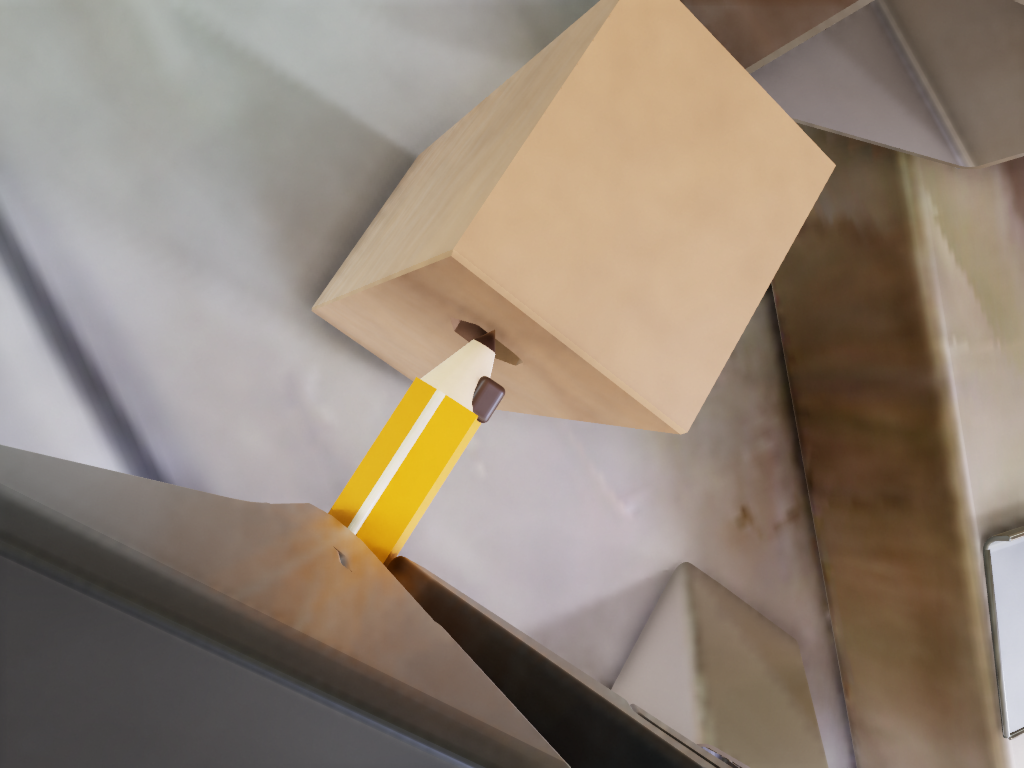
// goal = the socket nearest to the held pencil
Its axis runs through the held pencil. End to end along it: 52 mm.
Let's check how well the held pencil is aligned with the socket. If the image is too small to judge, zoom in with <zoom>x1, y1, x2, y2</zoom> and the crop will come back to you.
<zoom>310, 220, 710, 620</zoom>
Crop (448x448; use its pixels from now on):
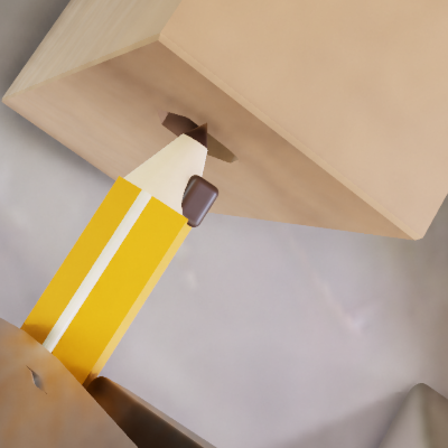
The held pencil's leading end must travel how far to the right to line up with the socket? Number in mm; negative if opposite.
-0.3
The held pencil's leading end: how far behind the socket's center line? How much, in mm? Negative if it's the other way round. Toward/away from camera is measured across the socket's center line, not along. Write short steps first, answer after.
Leading end at (207, 122), socket at (195, 136)
Gap along the axis ≈ 0.0 mm
Pushed straight in, it lands at (207, 122)
Its miss has a component of 18.5 px toward the viewer
Scale that way ≈ 2.14 px/mm
Offset = 18.5 / 2.14 = 8.6 mm
=> -8.6
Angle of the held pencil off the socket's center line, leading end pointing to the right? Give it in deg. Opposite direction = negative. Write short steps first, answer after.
Leading end at (207, 122)
20 mm back along its center line: (106, 279)
If it were straight, that would be at (106, 280)
The difference has a component of 0.8 px to the left
At about 9.56 px/mm, that's 0.8 / 9.56 = 0.1 mm
Its rear end leans asin(0.1 / 20) = 0° that way
=> 0
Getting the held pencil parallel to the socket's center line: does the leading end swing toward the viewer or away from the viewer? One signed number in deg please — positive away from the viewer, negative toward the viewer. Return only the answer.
7
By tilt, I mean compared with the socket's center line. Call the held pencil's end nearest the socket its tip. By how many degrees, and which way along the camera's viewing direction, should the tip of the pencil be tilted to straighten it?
7° away from the camera
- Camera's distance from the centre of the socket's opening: 10.3 cm
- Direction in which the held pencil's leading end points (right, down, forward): [0.53, -0.84, 0.09]
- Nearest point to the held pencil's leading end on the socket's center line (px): (195, 136)
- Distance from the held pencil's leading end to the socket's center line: 8.7 mm
